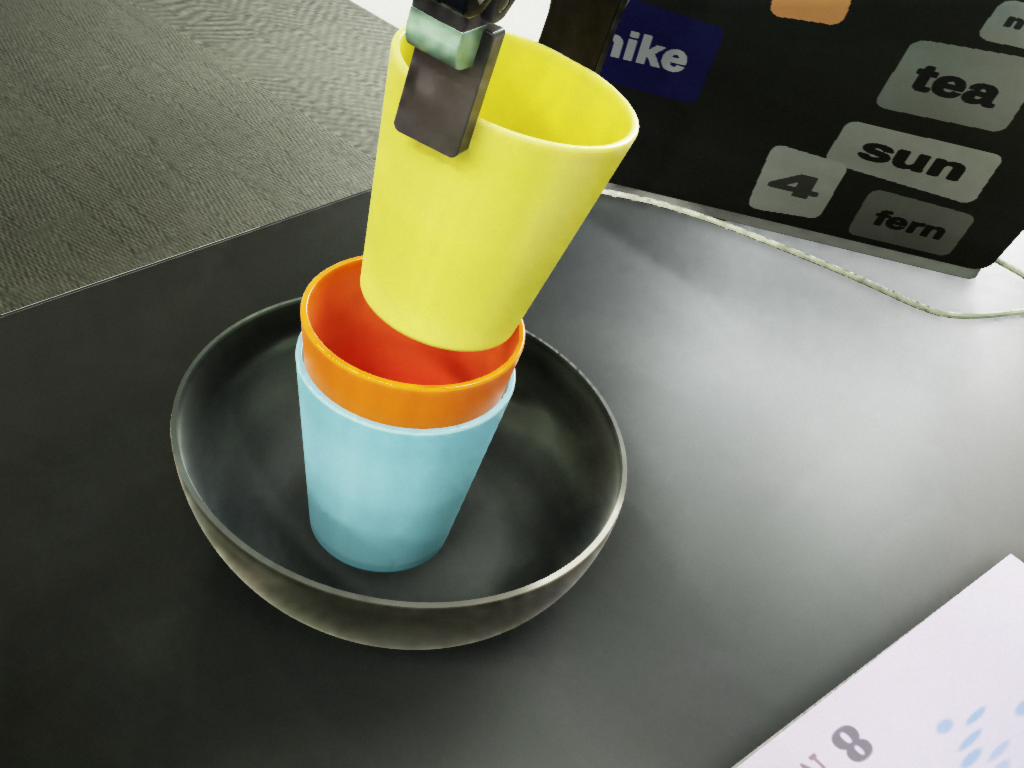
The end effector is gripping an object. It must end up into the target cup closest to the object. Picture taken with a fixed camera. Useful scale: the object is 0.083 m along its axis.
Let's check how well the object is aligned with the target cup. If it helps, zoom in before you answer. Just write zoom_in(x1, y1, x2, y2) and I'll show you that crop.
zoom_in(170, 0, 690, 520)
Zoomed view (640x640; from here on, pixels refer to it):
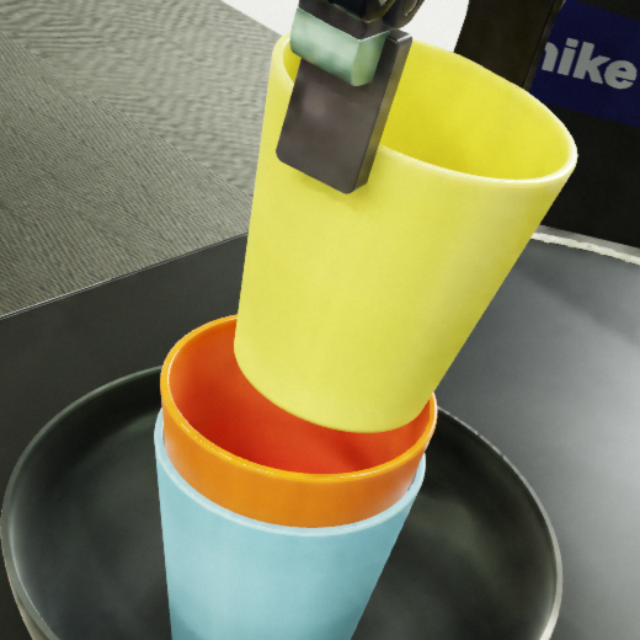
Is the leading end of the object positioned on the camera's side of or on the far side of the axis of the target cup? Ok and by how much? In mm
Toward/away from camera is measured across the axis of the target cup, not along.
Camera's side, 0.8 mm
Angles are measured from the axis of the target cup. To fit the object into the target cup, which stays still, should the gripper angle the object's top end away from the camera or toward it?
Angle the top end 2 degrees toward the camera.
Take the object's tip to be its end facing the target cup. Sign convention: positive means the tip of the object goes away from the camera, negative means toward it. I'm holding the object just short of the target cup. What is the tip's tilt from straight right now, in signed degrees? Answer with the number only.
-2
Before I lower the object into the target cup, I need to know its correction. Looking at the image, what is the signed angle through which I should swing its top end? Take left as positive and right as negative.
8°
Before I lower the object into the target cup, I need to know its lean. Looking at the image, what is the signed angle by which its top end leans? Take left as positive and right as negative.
-8°
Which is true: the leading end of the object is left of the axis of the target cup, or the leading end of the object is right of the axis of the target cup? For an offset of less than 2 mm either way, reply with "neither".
Right
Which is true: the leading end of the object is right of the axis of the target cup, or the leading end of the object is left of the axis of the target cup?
Right
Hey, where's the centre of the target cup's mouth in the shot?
(302, 388)
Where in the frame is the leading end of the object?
(329, 373)
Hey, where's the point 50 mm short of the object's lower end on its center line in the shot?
(386, 217)
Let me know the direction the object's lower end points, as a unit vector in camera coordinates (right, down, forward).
[-0.33, 0.76, 0.57]
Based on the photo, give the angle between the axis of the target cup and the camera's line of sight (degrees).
54 deg
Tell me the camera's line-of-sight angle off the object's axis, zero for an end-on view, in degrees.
58 deg
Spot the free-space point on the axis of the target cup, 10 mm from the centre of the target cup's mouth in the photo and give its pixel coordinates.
(307, 359)
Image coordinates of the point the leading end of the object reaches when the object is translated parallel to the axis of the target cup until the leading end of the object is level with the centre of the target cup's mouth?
(325, 395)
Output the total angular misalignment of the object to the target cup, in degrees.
8 deg
